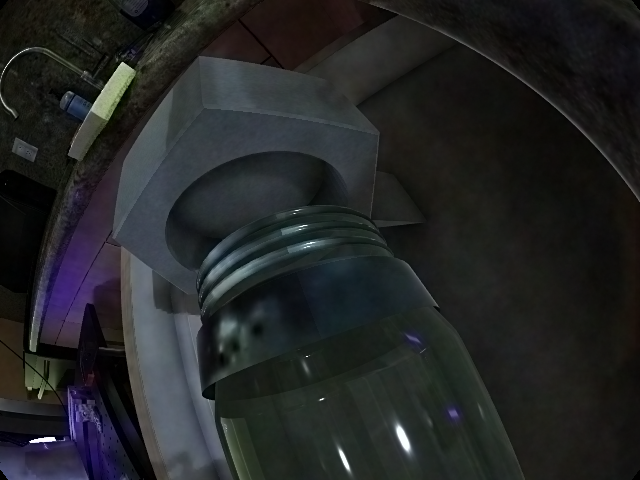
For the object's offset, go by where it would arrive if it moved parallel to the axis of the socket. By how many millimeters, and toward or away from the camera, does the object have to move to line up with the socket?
1.0 mm toward the camera.

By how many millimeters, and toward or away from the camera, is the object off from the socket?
1.0 mm away from the camera.

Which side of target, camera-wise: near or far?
Far.

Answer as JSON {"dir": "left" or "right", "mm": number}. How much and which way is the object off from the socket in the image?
{"dir": "right", "mm": 5.0}

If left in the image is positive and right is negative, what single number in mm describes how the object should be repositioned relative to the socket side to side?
+5.0 mm

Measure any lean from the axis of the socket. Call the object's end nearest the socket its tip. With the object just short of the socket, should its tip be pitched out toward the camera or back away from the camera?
Out toward the camera
